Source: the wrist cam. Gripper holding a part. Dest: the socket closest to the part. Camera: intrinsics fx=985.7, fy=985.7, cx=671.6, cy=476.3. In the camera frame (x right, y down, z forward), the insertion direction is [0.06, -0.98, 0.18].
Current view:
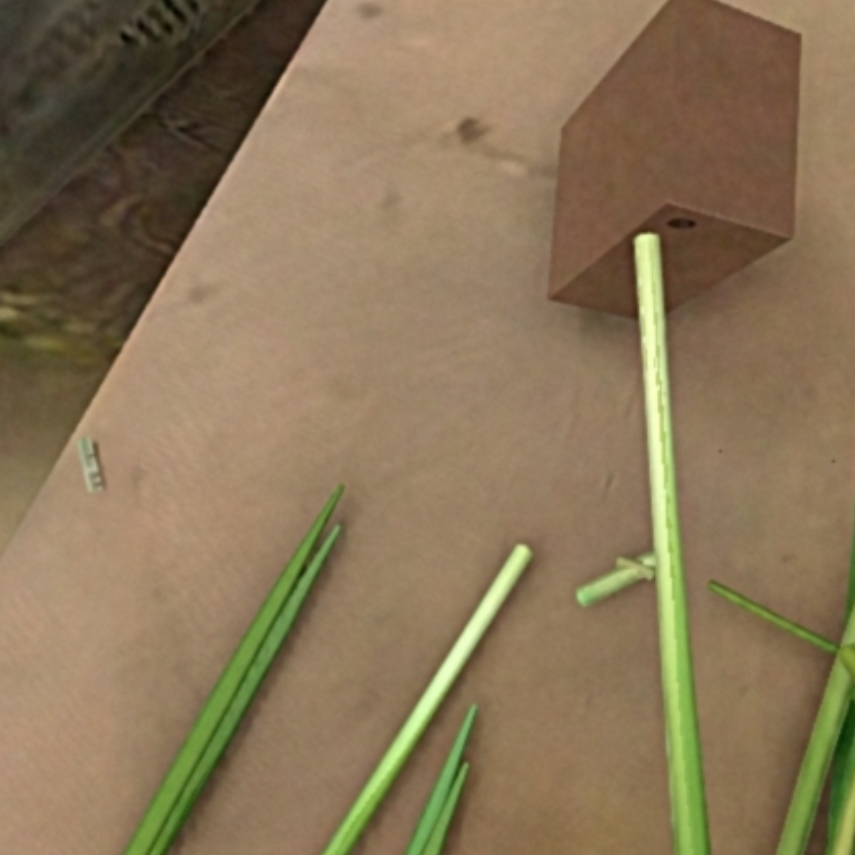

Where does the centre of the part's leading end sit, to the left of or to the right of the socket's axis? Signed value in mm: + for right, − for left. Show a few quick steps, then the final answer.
Leading end at (646, 234), socket at (681, 223)
Gap along the axis ≈ 5.1 mm
Pushed straight in, it lands at (648, 210)
Its miss has a component of 34.4 px left
Scale that way ≈ 4.99 px/mm
Offset = 34.4 / 4.99 = 6.9 mm
Answer: -6.9

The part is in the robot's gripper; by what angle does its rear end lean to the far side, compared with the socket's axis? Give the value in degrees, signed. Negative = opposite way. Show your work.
If it were straight, the part would be seen about 66° from end-on
It's seen about 61° from end-on
Its rear end leans 66 - 61 = 5° to the near side, so its leading end points to the far side
Answer: -5

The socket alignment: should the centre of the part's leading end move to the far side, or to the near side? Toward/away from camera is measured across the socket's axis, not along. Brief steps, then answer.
Leading end at (646, 234), socket at (681, 223)
Gap along the axis ≈ 5.1 mm
Pushed straight in, it lands at (648, 210)
Its miss has a component of 11.1 px to the near side
Scale that way ≈ 2.17 px/mm
Offset = 11.1 / 2.17 = 5.1 mm
Answer: Far side
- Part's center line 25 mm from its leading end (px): (654, 352)
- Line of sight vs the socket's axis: 65 degrees
